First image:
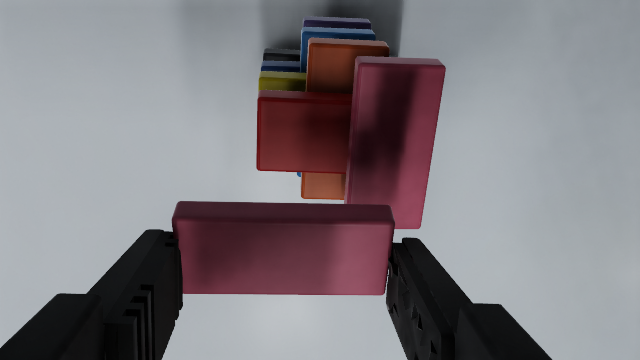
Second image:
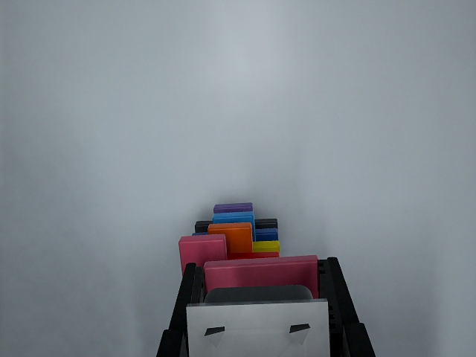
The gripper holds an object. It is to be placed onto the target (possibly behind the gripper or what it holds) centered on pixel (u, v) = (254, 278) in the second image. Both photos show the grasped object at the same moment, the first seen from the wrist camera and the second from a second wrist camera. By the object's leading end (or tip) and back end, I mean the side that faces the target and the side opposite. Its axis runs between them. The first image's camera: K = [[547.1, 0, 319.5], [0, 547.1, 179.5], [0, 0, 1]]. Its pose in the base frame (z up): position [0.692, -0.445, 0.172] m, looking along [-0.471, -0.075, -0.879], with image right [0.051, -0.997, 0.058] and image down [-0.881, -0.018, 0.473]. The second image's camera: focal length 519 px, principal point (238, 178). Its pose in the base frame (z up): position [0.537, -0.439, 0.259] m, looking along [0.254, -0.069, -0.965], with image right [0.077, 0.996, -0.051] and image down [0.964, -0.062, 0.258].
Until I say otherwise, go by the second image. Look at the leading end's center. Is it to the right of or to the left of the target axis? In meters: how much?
Right, 0.0032 m

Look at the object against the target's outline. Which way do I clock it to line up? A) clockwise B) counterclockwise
A

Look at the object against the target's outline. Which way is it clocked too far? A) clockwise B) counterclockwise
B

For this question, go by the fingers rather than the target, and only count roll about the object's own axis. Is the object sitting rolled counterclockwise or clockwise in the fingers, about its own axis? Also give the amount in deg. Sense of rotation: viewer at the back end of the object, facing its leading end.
Counterclockwise, 1.3 deg

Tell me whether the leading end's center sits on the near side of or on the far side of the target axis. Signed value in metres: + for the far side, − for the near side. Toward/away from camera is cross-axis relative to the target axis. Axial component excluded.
-0.0118

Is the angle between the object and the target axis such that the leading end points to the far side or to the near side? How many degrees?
Far side, 3.7 deg

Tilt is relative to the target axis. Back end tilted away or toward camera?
toward
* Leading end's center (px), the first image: (284, 239)
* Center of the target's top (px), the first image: (303, 138)
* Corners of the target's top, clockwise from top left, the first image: (256, 96), (354, 101), (346, 176), (254, 172)
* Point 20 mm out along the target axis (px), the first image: (306, 176)
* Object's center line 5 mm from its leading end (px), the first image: (284, 254)
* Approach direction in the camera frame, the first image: [-0.06, -0.47, 0.88]
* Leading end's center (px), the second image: (262, 281)
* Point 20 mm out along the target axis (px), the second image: (253, 300)
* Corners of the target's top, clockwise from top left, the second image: (227, 258), (280, 256), (281, 298), (230, 299)
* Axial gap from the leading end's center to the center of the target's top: 0.0268 m
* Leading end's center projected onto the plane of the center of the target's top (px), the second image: (262, 253)
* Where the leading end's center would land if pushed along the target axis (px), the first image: (284, 179)

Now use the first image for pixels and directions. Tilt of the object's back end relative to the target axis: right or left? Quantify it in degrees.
Left, 1.1 deg
